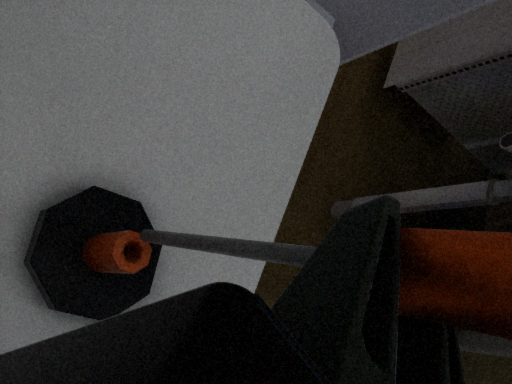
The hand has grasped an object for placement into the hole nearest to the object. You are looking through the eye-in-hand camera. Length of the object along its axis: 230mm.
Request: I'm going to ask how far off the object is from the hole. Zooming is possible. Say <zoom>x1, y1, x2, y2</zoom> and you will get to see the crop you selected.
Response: <zoom>100, 180, 200, 280</zoom>
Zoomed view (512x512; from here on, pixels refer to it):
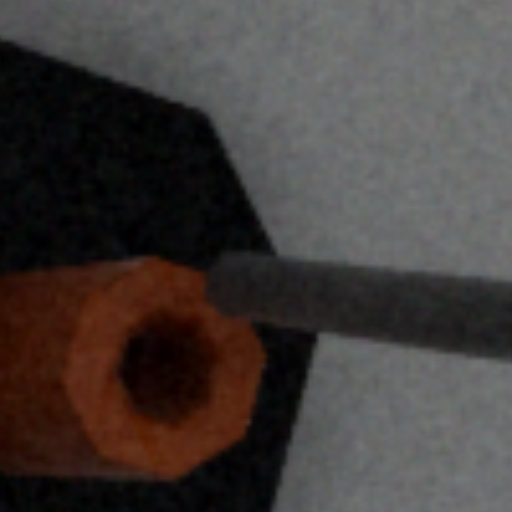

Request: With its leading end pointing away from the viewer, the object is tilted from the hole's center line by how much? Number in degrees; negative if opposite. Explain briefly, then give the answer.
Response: If it were straight, the object would be seen about 25° from end-on
It's seen about 20° from end-on
Its tail end leans 25 - 20 = 5° toward the viewer, so its leading end points away from the viewer
Answer: +5

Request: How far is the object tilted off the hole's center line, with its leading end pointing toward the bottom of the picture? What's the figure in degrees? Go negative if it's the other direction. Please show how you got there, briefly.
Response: Leading end at (229, 284)
50 mm back along its center line: (446, 312)
If it were straight, that would be at (498, 257)
The difference has a component of 51.4 px toward the bottom of the picture
At about 12.53 px/mm, that's 51.4 / 12.53 = 4.1 mm
Its tail end leans asin(4.1 / 50) = 5° that way, so its leading end points toward the top of the picture
Answer: -5

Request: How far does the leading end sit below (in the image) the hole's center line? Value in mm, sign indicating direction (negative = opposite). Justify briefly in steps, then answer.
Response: Leading end at (229, 284), hole at (166, 367)
Gap along the axis ≈ 11.8 mm
Pushed straight in, it lands at (176, 289)
Its miss has a component of 77.7 px toward the top of the picture
Scale that way ≈ 10.34 px/mm
Offset = 77.7 / 10.34 = 7.5 mm
Answer: -7.5

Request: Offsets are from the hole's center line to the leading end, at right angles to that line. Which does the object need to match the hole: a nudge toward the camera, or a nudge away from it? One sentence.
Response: It needs a nudge toward the camera.

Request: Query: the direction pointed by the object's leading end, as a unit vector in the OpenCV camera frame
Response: [-0.51, 0.02, 0.86]
